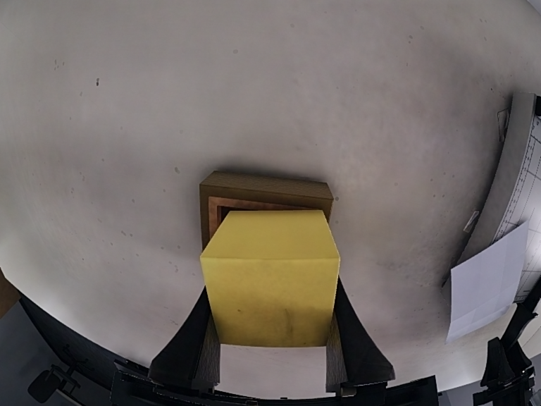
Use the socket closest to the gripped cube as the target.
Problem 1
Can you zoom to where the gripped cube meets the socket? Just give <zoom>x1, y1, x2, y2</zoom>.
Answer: <zoom>140, 140, 380, 380</zoom>
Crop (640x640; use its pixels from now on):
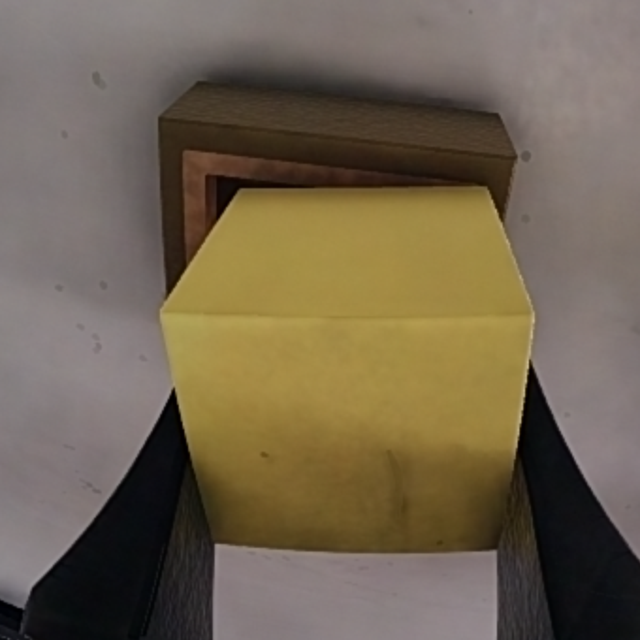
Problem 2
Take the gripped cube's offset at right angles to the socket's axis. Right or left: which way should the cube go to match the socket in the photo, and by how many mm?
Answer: Left, 11.8 mm
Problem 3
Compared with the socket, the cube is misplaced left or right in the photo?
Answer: Right
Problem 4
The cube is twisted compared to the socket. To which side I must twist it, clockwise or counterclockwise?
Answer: Clockwise
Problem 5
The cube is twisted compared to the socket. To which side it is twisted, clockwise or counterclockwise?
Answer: Counterclockwise
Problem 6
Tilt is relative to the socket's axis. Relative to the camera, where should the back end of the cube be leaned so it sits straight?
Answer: Away from the camera
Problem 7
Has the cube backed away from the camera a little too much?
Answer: No
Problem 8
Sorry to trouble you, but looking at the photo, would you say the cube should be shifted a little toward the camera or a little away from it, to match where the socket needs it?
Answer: away
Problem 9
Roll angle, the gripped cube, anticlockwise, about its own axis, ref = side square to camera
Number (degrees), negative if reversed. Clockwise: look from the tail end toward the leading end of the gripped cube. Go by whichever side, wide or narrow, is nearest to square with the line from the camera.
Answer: +6
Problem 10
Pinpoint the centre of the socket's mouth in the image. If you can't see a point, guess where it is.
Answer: (319, 291)
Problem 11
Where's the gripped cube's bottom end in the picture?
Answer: (364, 296)
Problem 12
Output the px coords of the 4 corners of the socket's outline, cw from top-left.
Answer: (205, 173), (453, 202), (417, 388), (210, 361)
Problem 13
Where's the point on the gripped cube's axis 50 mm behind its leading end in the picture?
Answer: (352, 426)
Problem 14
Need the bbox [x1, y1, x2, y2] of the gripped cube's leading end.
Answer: [238, 185, 487, 386]
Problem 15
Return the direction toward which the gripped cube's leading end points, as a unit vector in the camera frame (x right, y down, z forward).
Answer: [0.07, -0.31, 0.95]
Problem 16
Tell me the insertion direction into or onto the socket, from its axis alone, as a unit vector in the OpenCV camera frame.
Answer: [0.08, -0.39, 0.92]
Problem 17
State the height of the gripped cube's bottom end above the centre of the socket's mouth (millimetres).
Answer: 3.2 mm
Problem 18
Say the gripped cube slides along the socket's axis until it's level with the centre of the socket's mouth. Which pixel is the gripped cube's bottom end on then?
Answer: (365, 289)
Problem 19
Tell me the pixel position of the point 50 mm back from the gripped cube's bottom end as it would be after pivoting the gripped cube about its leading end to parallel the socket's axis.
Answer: (348, 440)
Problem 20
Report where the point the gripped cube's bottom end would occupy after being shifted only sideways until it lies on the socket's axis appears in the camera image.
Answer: (317, 298)
